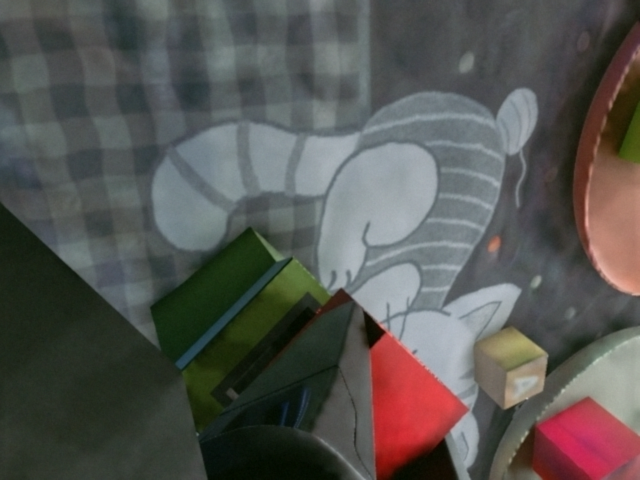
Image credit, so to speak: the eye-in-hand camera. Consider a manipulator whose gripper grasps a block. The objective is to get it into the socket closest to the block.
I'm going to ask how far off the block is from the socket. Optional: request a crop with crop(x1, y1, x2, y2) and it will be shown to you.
crop(130, 90, 520, 480)
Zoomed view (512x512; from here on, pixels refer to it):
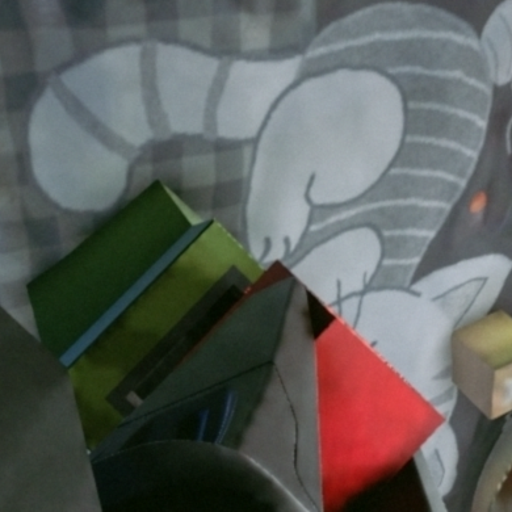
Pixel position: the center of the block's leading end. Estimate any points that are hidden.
[275, 356]
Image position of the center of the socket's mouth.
[234, 391]
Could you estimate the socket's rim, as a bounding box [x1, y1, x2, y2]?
[125, 283, 336, 502]
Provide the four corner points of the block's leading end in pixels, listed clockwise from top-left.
[276, 258], [369, 344], [273, 448], [172, 369]
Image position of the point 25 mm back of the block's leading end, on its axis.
[321, 422]
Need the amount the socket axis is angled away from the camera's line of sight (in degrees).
16°
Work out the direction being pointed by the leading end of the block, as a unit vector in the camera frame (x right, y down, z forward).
[-0.28, -0.23, 0.93]
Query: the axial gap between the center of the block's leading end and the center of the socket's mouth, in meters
0.0096 m
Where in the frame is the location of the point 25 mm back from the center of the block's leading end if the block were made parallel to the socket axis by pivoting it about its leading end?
[311, 378]
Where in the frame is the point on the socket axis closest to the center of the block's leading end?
[243, 401]
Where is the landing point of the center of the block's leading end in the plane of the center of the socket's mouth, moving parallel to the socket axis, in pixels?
[264, 350]
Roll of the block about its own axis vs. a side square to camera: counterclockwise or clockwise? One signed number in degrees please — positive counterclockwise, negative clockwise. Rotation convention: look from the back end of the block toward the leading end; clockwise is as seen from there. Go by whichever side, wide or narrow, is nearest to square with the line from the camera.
13
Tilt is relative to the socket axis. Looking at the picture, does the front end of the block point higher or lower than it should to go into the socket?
higher
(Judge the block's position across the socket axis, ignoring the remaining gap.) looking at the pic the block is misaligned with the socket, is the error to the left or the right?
to the right
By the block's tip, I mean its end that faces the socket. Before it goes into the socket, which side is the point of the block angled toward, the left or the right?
It's angled toward the left.
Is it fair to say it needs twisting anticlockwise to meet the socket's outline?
No
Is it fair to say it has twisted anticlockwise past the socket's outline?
Yes
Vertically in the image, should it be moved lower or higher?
Lower
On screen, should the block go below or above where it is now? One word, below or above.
below
